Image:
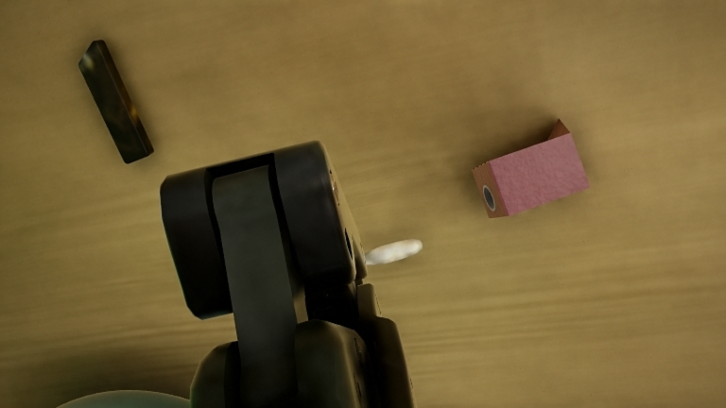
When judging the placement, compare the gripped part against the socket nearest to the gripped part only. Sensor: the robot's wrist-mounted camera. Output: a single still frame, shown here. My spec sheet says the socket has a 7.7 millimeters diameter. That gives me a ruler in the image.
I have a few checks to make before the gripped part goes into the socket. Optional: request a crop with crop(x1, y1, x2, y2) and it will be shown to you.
crop(310, 140, 510, 340)
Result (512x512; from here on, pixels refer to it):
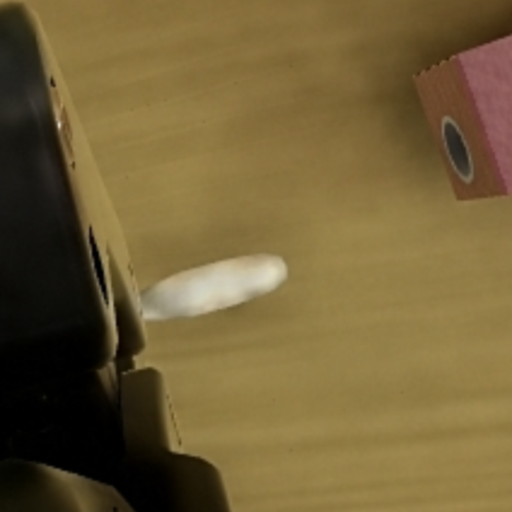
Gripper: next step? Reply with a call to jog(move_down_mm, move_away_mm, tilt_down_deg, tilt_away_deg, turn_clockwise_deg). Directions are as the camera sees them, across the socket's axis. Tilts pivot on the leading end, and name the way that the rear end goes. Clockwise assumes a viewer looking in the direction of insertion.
jog(-7.1, -6.7, 4, -1, 0)
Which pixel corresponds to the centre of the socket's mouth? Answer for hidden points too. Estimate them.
(457, 149)
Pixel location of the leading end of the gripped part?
(286, 266)
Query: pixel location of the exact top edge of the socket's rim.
(446, 121)
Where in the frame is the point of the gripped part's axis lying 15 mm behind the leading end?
(179, 296)
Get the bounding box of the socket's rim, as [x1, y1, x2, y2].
[444, 121, 470, 177]
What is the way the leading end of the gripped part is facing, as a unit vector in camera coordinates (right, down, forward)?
[0.96, -0.27, 0.05]
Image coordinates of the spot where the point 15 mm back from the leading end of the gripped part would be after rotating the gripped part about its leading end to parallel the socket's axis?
(182, 303)
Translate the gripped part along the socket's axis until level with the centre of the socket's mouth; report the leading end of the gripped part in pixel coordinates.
(462, 204)
